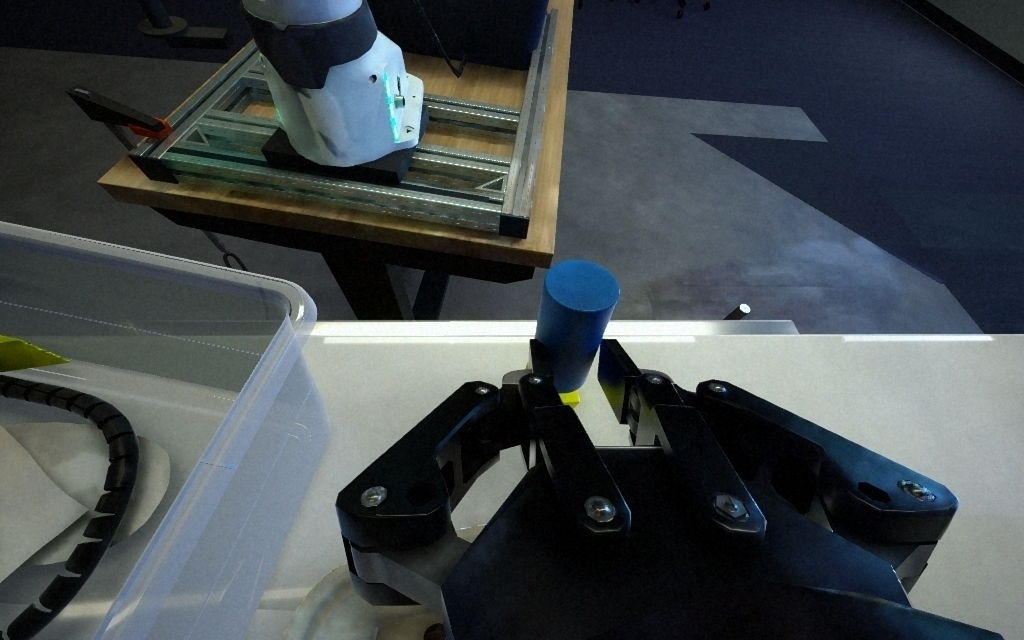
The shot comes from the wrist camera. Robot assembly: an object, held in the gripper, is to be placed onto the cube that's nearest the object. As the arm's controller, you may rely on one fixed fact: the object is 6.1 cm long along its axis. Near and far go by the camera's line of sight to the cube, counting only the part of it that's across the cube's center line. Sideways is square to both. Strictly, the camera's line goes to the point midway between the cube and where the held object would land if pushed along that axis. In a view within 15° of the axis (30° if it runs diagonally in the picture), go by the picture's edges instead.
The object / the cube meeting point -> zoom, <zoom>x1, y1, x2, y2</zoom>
<zoom>410, 290, 630, 510</zoom>
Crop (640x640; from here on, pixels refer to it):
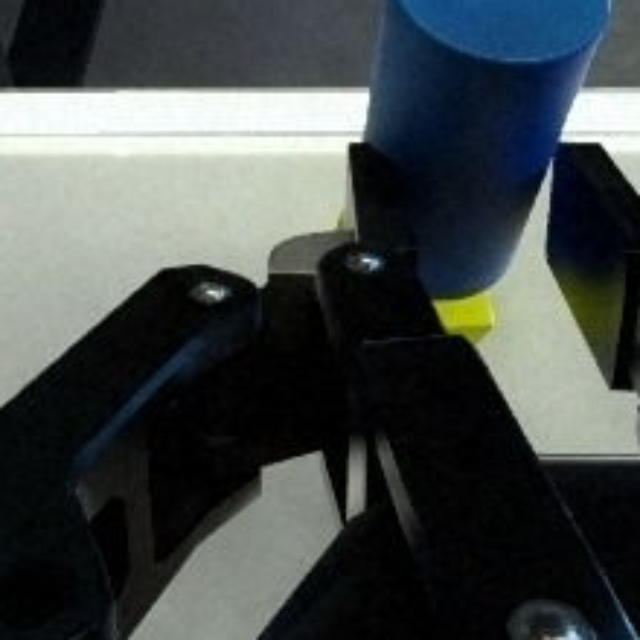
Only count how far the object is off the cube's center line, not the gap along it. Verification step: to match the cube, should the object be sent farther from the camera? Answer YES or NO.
YES
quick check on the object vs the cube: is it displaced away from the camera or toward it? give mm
toward the camera, 5.2 mm
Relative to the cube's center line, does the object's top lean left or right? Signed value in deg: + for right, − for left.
-6
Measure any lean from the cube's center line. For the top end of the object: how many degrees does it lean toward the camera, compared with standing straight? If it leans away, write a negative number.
-8°
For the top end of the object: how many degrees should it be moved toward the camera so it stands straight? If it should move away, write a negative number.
+8°
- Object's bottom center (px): [432, 228]
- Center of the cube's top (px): [416, 265]
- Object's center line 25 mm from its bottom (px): [457, 143]
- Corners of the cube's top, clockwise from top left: [340, 206], [469, 197], [497, 326], [359, 338]
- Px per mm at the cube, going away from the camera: 4.5
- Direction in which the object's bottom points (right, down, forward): [-0.07, 0.65, 0.76]
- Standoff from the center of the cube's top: 28.9 mm
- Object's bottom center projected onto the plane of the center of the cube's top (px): [402, 283]
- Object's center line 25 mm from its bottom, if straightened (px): [465, 166]
